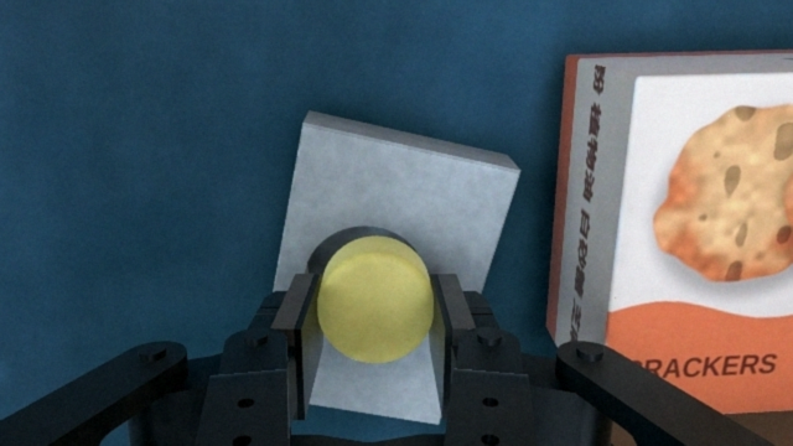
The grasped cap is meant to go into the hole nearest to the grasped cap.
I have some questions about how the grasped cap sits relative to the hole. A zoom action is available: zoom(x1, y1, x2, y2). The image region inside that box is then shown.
zoom(200, 170, 450, 420)
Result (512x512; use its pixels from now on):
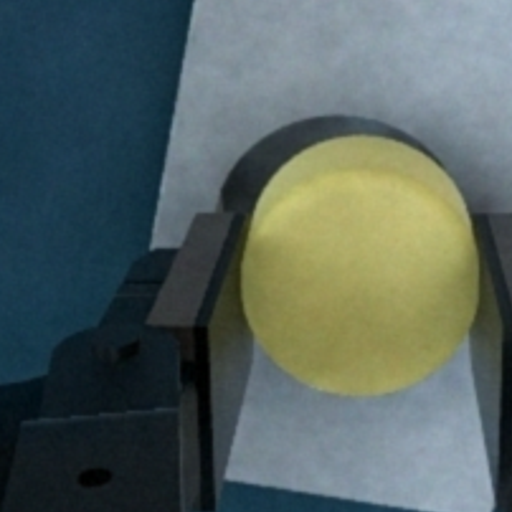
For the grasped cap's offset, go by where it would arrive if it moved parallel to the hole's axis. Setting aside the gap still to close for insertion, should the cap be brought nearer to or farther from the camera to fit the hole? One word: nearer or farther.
farther
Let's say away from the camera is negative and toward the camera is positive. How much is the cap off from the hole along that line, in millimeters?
+0.8 mm
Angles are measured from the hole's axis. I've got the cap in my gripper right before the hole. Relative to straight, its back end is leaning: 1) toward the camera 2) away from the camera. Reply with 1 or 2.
1
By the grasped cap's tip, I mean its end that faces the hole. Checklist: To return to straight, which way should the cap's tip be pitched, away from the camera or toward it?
The tip should be pitched 9° toward the camera.
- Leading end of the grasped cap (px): [361, 242]
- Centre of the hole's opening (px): [338, 229]
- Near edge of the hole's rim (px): [337, 114]
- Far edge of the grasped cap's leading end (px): [361, 346]
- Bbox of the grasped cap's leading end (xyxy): [250, 135, 471, 346]
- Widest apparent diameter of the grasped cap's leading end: 222 px
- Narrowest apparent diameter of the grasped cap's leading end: 210 px
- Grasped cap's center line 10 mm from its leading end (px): [360, 267]
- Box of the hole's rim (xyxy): [214, 115, 462, 335]
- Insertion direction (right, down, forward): [-0.05, -0.37, 0.93]
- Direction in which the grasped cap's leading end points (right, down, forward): [-0.03, -0.21, 0.98]
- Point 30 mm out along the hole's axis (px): [337, 345]
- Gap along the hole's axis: 5.6 mm
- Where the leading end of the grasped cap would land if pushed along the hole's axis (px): [360, 224]
